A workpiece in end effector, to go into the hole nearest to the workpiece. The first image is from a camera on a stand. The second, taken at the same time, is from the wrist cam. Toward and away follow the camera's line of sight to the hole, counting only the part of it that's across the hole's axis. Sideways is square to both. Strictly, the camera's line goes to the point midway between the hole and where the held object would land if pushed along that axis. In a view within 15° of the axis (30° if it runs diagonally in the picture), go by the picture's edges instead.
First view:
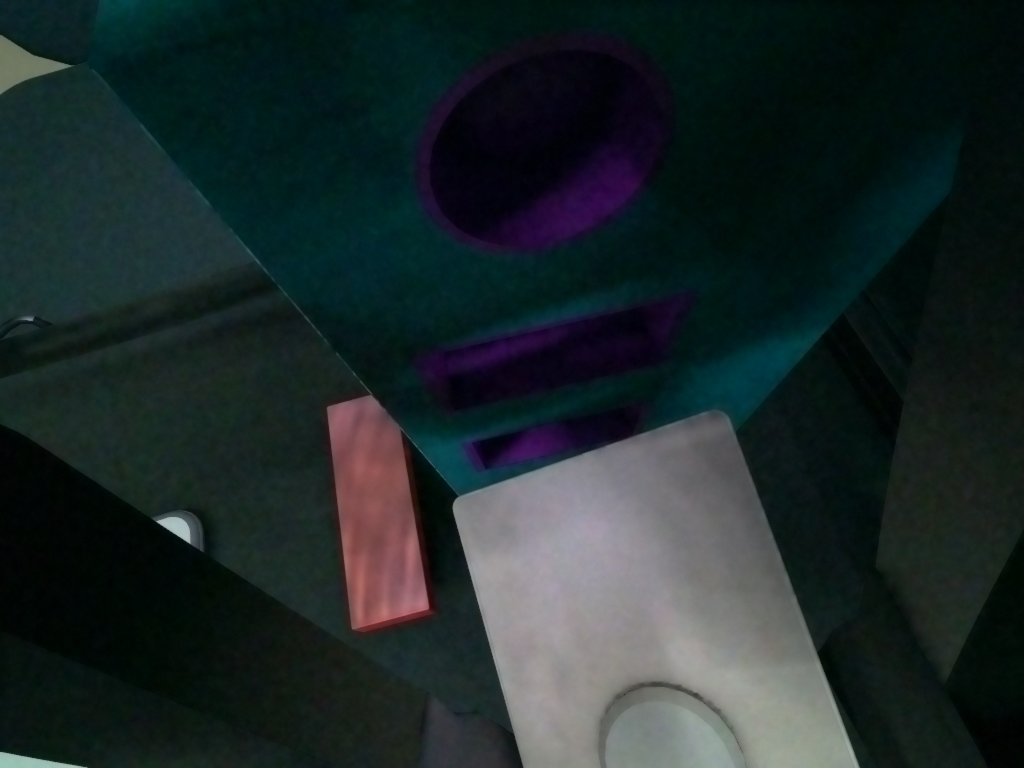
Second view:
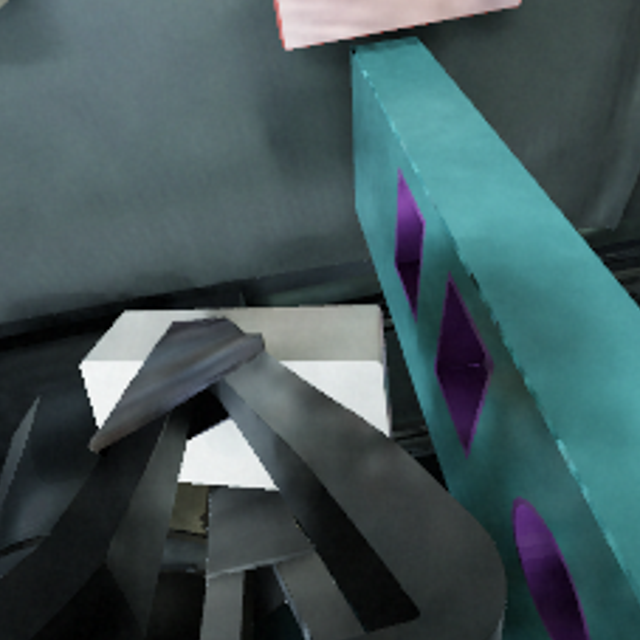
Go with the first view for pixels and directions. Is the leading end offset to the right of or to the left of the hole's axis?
right

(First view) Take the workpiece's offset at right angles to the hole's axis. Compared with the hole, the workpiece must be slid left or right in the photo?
Left

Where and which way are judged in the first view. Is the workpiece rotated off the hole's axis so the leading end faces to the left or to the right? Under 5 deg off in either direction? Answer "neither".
neither

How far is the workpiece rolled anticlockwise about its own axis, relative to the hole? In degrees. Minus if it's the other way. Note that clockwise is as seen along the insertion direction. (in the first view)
21

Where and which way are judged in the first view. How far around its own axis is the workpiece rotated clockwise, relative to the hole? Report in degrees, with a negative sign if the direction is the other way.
-21

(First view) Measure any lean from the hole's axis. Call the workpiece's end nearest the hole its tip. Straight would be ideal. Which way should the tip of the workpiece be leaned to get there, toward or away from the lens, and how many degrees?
Away from the lens, 13°

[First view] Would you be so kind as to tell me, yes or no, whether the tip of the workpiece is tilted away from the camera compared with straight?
No

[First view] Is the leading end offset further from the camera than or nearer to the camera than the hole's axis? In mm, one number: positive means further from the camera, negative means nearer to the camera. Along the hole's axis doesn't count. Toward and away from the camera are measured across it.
-4.1

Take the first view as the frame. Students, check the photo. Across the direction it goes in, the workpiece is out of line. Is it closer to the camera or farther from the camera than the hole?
Closer
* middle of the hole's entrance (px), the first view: (554, 360)
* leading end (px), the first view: (595, 449)
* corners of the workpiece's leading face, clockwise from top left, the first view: (451, 488), (724, 405), (725, 413), (510, 478)
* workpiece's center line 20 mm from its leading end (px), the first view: (639, 589)
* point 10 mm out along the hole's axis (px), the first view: (570, 415)
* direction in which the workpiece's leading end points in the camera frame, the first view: [-0.27, -0.94, 0.21]
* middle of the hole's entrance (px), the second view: (458, 368)
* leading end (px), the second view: (390, 399)
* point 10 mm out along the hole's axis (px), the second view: (416, 374)
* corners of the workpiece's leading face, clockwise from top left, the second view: (386, 307), (392, 426), (395, 498), (388, 364)
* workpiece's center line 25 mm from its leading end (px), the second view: (286, 396)
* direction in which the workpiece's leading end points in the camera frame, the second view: [0.98, -0.05, -0.21]
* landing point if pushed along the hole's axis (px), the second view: (464, 388)
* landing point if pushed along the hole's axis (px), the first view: (565, 346)
